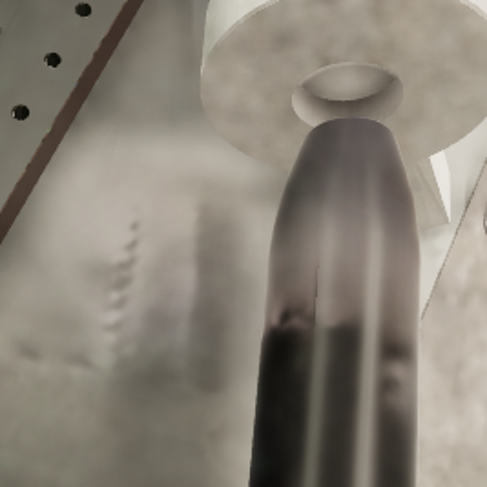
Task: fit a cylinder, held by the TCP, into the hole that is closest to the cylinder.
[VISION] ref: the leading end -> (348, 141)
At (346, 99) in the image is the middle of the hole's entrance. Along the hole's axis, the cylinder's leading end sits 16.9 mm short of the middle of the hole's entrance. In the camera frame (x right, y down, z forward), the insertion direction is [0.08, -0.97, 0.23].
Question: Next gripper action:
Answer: Move the cylinder 0.8 mm to the left and 5.0 mm away from the viewer. Then push it straight in.
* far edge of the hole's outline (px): (345, 131)
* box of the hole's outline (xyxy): [292, 61, 403, 131]
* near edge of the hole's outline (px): (347, 61)
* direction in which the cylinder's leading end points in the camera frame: [0.10, -0.96, 0.25]
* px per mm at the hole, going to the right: 3.6
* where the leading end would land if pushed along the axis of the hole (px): (349, 87)
